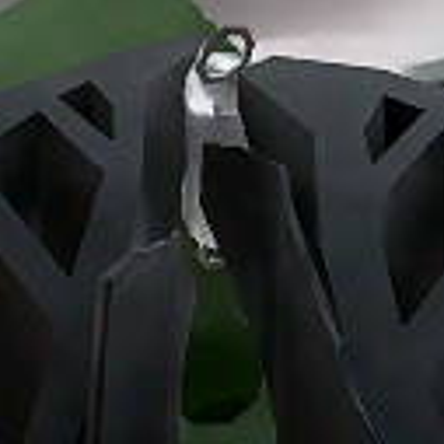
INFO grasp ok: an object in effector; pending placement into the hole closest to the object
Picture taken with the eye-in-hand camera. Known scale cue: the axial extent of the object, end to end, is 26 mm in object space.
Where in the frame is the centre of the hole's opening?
(210, 366)
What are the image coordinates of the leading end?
(225, 266)
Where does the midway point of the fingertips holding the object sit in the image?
(224, 139)
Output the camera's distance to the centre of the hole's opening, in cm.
13.0 cm
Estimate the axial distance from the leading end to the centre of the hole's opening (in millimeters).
2.3
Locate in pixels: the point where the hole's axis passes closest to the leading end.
(207, 352)
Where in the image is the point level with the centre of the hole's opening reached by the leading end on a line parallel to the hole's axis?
(227, 279)
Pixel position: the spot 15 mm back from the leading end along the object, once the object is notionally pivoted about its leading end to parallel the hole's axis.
(207, 166)
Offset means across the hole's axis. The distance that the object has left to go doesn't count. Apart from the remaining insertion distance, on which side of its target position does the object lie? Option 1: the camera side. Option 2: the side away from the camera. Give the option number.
2
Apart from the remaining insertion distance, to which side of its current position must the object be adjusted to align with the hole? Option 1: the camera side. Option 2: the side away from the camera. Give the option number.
1
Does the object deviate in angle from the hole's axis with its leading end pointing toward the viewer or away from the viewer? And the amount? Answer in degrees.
11.3° toward
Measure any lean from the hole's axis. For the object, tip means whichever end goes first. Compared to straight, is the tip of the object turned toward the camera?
Yes
